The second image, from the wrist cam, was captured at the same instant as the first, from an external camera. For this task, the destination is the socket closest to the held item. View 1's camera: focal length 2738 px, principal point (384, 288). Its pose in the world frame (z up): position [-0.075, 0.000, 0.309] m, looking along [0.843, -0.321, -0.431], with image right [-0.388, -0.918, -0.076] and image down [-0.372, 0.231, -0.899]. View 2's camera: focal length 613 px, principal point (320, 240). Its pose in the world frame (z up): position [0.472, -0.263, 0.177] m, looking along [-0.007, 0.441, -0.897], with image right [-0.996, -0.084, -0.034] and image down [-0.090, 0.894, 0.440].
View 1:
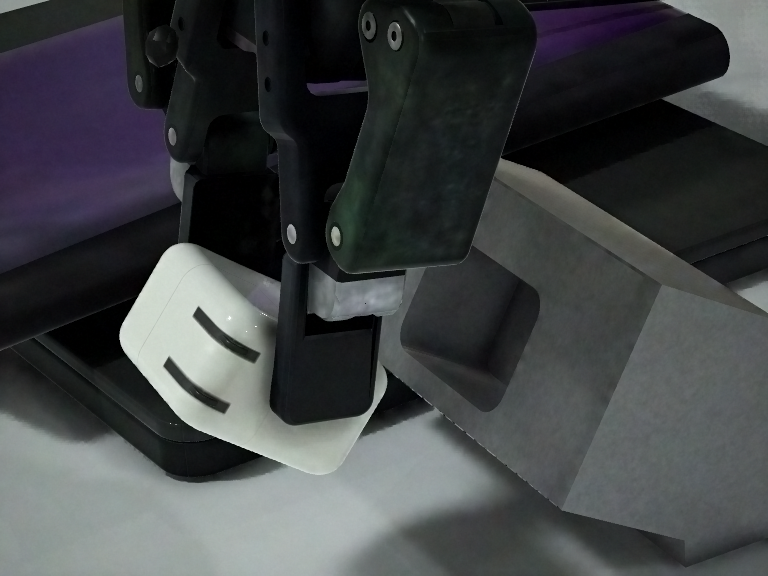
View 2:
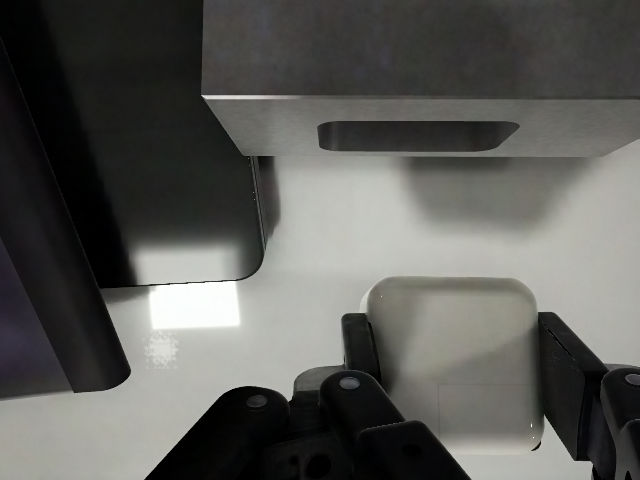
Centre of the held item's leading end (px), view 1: (330, 390)
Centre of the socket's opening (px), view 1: (467, 320)
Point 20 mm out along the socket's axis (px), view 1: (399, 300)
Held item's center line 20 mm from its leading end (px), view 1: (261, 362)
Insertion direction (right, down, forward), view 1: [0.79, 0.23, 0.56]
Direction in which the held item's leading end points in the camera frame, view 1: [0.74, 0.34, 0.58]
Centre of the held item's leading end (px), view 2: (443, 281)
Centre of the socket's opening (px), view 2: (412, 137)
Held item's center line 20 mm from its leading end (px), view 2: (445, 353)
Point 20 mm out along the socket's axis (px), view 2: (412, 217)
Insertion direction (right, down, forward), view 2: [0.01, -1.00, 0.08]
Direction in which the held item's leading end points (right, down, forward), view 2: [0.01, -0.98, 0.20]
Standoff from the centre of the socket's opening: 35.5 mm
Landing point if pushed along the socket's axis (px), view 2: (442, 156)
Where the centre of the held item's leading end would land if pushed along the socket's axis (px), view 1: (454, 423)
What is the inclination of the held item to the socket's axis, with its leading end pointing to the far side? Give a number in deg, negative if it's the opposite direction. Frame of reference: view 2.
+7
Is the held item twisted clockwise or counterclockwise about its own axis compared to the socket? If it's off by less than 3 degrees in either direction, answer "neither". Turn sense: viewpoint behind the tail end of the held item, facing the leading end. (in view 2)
Clockwise
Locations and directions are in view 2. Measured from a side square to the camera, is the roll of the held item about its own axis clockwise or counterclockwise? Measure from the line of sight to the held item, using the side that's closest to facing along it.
Clockwise
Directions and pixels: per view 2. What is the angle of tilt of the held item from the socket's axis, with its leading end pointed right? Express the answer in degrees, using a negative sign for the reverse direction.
-1
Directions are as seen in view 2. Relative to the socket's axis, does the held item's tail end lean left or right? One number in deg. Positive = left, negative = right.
-1
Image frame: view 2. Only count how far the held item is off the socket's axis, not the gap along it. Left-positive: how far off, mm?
-7.8 mm
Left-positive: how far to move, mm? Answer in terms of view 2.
7.8 mm
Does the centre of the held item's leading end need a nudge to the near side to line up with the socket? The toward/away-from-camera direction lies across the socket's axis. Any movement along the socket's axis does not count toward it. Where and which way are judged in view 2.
Yes
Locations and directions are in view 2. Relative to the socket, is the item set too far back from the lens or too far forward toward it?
Too far back from the lens, 23.1 mm.
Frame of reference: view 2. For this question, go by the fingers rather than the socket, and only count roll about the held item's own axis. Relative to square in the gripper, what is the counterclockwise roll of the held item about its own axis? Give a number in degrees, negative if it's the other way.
-3
